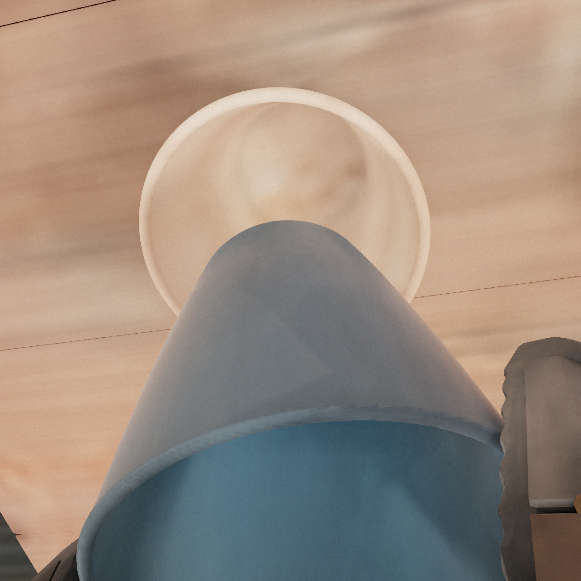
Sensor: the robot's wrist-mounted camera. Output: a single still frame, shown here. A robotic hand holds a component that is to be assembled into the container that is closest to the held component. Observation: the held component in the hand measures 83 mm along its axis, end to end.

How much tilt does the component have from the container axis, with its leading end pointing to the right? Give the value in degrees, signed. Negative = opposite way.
-11

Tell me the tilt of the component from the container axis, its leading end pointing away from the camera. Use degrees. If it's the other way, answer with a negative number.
-7

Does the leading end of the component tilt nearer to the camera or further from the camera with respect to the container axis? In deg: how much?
7° nearer

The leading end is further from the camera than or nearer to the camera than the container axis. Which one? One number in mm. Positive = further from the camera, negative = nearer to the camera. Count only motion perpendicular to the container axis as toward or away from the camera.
8.9

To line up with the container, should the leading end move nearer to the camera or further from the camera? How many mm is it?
8.9 mm nearer

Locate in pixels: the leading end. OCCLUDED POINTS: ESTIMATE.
(285, 289)

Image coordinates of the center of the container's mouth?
(281, 245)

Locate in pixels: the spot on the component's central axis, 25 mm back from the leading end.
(292, 346)

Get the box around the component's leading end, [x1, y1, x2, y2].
[202, 217, 365, 349]

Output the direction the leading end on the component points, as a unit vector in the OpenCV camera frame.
[-0.09, -0.59, 0.80]

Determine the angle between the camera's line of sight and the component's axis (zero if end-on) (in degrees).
37

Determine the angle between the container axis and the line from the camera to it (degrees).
24

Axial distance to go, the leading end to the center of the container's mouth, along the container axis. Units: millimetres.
10.4 mm

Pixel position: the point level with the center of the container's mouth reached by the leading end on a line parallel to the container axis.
(288, 274)

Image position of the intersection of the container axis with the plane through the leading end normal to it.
(278, 260)
